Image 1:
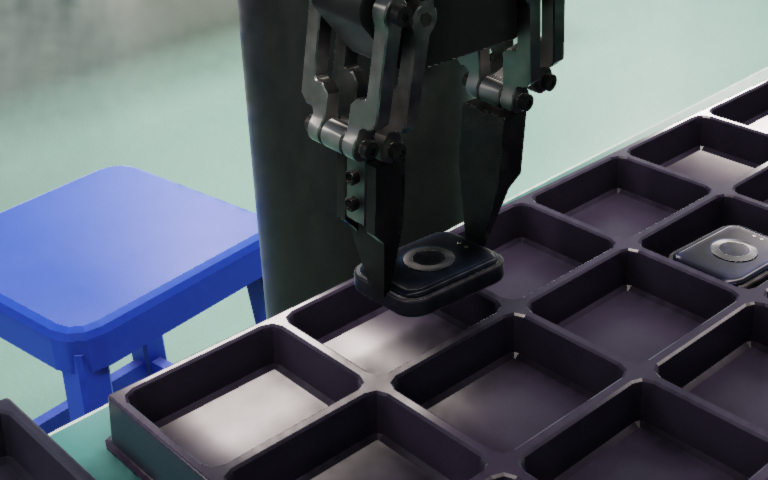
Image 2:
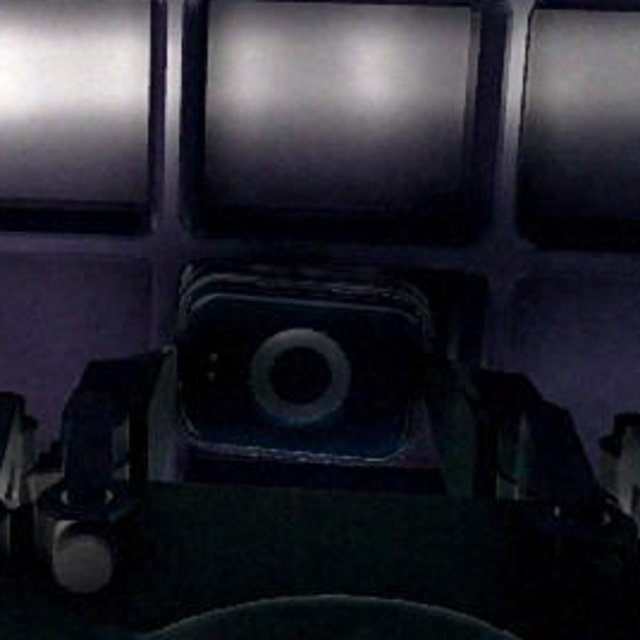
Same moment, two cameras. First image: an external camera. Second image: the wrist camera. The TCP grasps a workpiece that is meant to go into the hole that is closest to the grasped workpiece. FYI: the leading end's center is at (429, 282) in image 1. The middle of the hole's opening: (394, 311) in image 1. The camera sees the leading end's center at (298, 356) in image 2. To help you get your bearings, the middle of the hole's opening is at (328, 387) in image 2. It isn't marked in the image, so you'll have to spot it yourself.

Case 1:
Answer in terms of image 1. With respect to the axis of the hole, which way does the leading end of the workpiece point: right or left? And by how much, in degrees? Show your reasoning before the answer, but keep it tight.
Leading end at (429, 282)
10 mm back along its center line: (428, 259)
If it were straight, that would be at (429, 259)
The difference has a component of 0.4 px left
At about 2.65 px/mm, that's 0.4 / 2.65 = 0.2 mm
Its rear end leans asin(0.2 / 10) = 1° that way, so its leading end points right
Final answer: 1° right
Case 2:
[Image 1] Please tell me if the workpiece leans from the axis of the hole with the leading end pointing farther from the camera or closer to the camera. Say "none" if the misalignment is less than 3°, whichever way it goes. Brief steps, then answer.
If it were straight, the workpiece would be seen about 59° from end-on
It's seen about 61° from end-on
Its rear end leans 61 - 59 = 2° farther from the camera, so its leading end points closer to the camera
Final answer: none
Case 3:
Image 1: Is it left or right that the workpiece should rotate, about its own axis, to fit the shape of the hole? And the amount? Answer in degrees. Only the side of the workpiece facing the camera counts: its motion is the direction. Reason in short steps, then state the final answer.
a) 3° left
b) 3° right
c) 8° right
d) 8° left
Across its leading end, its midline runs from (377, 305) to (478, 260)
Matched to the hole, that would run from (379, 306) to (476, 259)
So it's rolled about 3° left
Final answer: b
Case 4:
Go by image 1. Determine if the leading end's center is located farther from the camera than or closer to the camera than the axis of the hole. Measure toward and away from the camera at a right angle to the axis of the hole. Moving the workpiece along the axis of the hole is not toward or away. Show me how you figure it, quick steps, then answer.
Image 1: leading end at (429, 282), hole at (394, 311)
Image 2: leading end at (298, 356), hole at (328, 387)
Let g be the gap along the axis, d the offset away from image 1's camera, and s the offset to the right in image 1
s ≈ 13.9 mm
In image 1 it looks 10.7 mm out along the axis: 0.84 g + 0.54 d - 0.01 s = 10.7
In image 2 it looks -4.7 mm across the axis (right is positive): -0.84 d - 0.54 s = -4.7
Solving: g = 15.1 mm, d = -3.3 mm
Final answer: closer
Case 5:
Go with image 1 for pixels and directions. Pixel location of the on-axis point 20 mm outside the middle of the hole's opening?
(392, 267)
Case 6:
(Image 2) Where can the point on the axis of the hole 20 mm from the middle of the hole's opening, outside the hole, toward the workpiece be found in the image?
(335, 421)
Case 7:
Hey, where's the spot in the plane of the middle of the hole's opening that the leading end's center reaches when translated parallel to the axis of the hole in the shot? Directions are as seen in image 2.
(294, 334)
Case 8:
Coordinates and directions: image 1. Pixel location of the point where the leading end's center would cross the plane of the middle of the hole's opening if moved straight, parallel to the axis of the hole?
(430, 315)
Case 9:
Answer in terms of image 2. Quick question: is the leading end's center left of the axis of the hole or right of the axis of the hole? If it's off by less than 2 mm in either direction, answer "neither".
left
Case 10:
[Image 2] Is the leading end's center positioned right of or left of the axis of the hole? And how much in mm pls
5.1 mm left
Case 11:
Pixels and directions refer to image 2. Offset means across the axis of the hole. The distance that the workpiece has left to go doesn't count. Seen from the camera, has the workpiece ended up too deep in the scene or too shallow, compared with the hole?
Too shallow
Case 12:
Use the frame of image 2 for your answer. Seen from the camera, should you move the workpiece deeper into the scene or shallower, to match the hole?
Deeper
